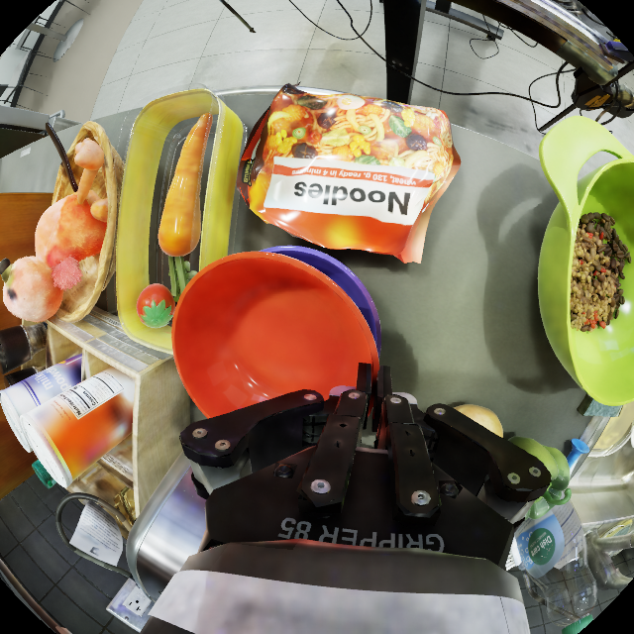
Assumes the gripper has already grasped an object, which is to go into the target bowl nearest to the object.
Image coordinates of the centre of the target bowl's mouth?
[288, 338]
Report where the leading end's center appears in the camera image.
[286, 341]
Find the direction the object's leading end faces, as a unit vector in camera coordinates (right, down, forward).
[0.24, -0.29, 0.93]
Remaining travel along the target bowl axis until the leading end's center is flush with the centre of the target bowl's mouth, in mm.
6.0 mm
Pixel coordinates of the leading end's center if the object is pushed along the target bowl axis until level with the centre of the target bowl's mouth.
[288, 339]
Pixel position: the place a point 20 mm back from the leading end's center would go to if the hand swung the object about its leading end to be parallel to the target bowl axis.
[277, 351]
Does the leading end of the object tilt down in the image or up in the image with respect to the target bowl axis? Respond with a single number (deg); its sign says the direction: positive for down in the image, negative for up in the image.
-3
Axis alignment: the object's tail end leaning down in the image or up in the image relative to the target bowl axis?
down
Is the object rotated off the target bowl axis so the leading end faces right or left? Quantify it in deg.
1 deg right
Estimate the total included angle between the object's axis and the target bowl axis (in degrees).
3
